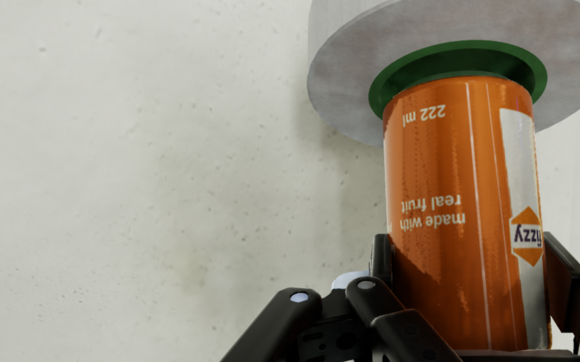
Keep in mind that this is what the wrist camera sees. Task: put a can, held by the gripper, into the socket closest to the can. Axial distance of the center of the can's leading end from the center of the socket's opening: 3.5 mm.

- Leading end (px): (454, 96)
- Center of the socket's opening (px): (455, 97)
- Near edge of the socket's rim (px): (451, 49)
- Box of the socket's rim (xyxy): [379, 48, 535, 130]
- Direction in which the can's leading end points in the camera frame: [-0.04, -0.99, 0.11]
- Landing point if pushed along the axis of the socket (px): (453, 89)
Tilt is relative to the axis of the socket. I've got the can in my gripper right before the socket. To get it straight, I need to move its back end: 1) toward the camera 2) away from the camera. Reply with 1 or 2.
1
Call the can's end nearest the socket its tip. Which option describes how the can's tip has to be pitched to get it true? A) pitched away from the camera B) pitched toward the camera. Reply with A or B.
A
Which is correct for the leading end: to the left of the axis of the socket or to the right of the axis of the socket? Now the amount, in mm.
0 mm
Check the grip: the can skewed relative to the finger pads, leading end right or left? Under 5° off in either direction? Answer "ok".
ok
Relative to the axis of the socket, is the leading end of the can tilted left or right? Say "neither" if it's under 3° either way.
neither
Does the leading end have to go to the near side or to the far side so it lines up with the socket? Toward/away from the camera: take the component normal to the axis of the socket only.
Far side
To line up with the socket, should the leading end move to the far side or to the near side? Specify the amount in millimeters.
Far side, 6 mm
